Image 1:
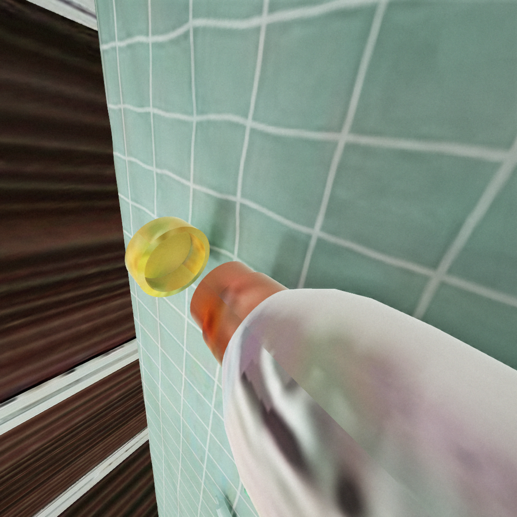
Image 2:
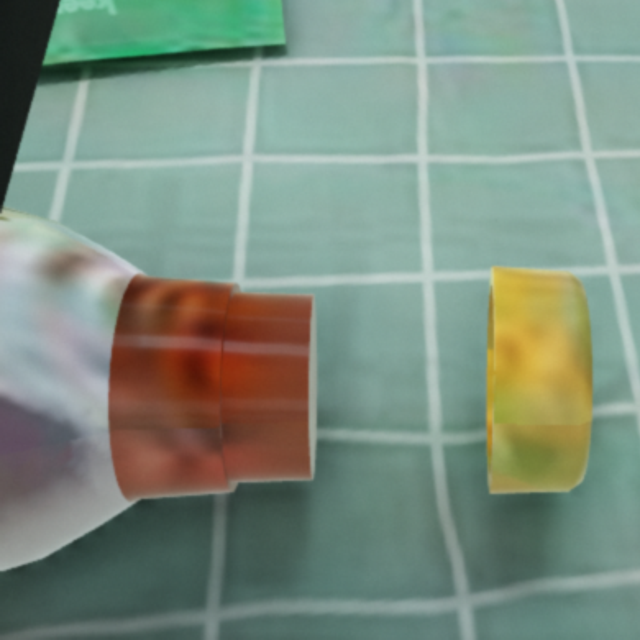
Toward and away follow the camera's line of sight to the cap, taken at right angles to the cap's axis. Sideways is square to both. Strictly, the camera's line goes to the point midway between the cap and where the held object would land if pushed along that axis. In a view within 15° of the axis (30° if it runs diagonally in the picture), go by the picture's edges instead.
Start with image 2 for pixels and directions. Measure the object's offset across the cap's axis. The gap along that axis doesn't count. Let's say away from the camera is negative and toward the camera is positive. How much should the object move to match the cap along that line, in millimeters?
+2.6 mm
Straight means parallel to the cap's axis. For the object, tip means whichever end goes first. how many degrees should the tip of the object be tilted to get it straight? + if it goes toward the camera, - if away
+9°
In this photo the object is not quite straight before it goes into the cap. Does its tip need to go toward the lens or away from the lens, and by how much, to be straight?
Toward the lens, 9°
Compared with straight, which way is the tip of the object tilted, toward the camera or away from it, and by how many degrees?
Away from the camera, 9°
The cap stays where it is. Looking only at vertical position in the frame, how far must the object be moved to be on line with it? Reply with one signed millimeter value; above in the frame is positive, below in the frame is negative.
+1.6 mm
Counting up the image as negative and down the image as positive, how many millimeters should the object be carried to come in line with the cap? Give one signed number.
-1.6 mm
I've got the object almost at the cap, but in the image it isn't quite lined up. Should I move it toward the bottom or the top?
top
